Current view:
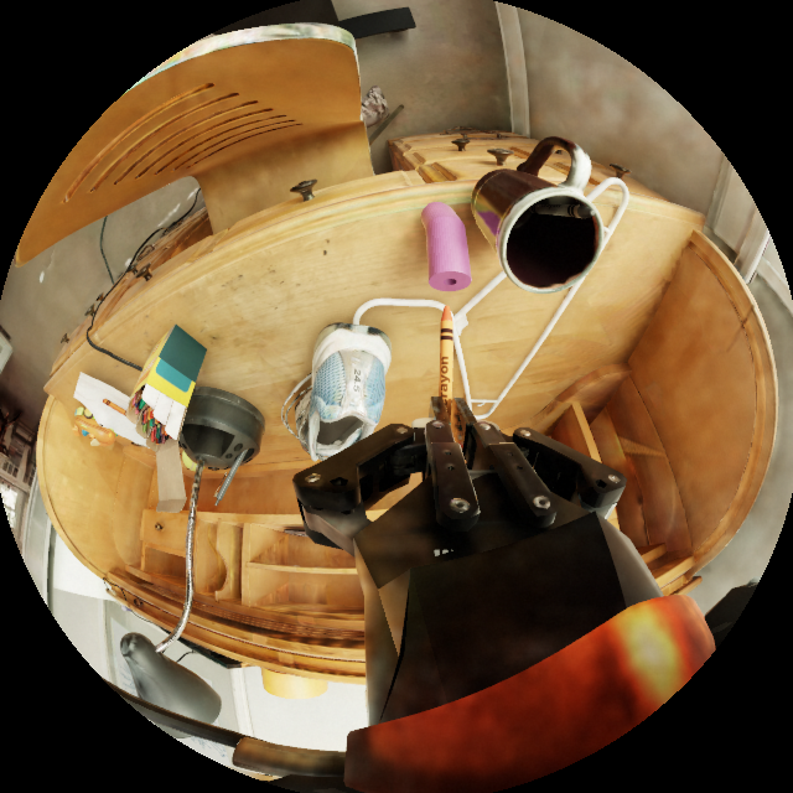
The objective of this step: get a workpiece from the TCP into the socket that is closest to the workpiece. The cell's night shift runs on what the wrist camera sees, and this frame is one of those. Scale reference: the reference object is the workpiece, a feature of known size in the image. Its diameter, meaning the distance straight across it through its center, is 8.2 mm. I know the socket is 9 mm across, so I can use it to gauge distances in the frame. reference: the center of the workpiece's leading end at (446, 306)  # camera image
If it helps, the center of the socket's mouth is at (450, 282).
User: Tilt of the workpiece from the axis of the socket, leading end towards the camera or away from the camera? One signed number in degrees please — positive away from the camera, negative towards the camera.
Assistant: -4
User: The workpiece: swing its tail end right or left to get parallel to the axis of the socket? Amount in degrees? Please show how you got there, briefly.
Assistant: Leading end at (446, 306)
50 mm back along its center line: (445, 382)
If it were straight, that would be at (449, 381)
The difference has a component of 4.2 px left
At about 1.62 px/mm, that's 4.2 / 1.62 = 2.6 mm
Its tail end leans asin(2.6 / 50) = 3° that way, so its leading end points right
So: 3° right
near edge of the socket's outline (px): (449, 278)
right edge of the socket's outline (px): (456, 281)
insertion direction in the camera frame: [0.00, -0.99, 0.10]
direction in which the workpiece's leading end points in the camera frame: [0.04, -1.00, 0.02]
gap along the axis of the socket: 17.9 mm
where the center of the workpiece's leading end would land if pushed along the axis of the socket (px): (445, 282)
